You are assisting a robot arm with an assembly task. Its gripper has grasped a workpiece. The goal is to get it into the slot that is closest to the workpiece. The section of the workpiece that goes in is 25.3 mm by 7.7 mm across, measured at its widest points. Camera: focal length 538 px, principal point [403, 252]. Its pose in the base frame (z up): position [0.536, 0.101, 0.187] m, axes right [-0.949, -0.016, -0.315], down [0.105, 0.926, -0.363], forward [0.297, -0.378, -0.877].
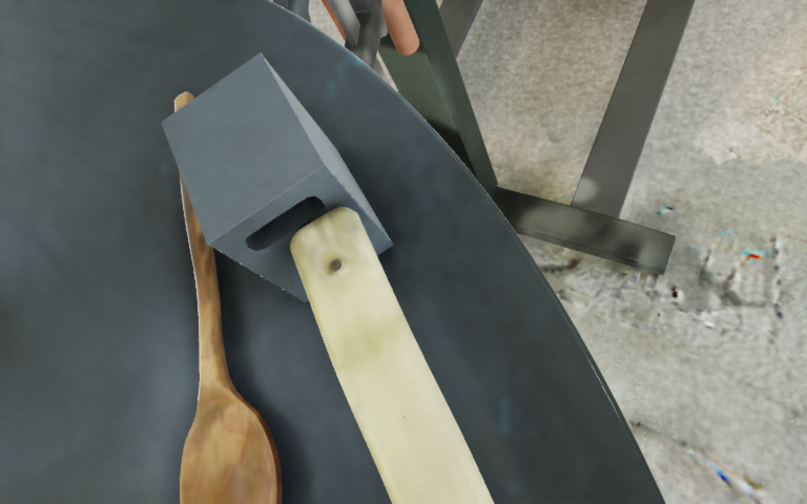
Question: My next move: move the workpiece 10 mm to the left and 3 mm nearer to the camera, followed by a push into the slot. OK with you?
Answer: No. Swing the workpiece's tail end 3 degrees to the right, pivoting on its leading end. Then make that move, and guide it straight in.
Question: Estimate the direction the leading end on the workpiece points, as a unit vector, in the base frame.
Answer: [0.44, -0.90, 0.00]
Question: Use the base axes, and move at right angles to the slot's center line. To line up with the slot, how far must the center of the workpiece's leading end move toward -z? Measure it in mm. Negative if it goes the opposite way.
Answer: -6
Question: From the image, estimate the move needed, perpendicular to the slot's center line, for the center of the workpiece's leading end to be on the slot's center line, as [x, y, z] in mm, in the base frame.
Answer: [8.1, 4.6, 5.9]
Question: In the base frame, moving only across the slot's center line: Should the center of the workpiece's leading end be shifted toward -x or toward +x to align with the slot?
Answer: +x
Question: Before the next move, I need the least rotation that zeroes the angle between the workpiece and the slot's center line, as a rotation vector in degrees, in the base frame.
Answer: [0, 0, 3]
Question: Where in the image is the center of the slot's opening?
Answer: [284, 224]
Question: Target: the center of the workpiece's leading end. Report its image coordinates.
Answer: [320, 221]
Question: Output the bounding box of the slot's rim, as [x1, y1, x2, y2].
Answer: [244, 196, 324, 250]
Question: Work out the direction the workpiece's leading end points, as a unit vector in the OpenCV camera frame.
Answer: [-0.40, -0.78, 0.47]
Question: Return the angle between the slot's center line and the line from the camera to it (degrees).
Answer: 53 degrees
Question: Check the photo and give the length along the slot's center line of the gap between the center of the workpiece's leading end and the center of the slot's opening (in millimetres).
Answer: 2 mm
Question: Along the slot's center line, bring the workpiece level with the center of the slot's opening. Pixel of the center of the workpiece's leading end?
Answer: [317, 215]
